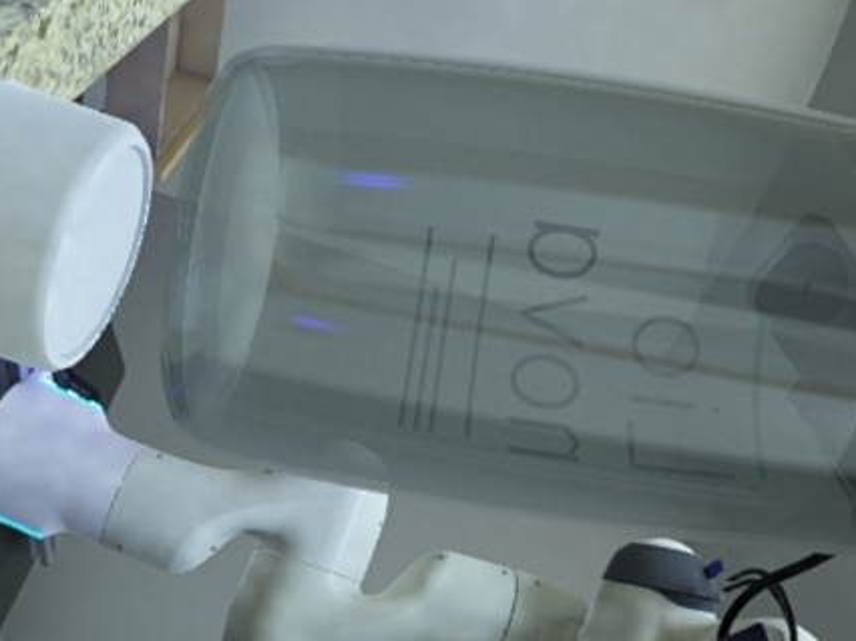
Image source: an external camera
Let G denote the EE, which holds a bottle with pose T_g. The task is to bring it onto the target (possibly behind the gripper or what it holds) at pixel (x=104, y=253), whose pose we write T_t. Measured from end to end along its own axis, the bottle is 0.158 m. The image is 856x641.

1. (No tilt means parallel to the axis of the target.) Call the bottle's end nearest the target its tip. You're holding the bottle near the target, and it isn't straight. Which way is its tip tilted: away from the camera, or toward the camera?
away

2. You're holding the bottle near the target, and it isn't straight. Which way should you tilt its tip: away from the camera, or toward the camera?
toward

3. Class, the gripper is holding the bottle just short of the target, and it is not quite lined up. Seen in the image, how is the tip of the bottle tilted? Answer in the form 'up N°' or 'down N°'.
down 9°

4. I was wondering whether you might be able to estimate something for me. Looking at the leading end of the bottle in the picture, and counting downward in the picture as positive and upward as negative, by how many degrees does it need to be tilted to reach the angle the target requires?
-9°

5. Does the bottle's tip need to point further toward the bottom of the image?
No

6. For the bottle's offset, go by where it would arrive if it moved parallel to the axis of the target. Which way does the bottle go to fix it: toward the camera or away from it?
Toward the camera, 10 mm.

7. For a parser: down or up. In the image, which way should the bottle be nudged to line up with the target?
down

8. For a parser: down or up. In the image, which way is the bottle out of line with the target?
up

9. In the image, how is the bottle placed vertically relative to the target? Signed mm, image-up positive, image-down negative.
+6 mm
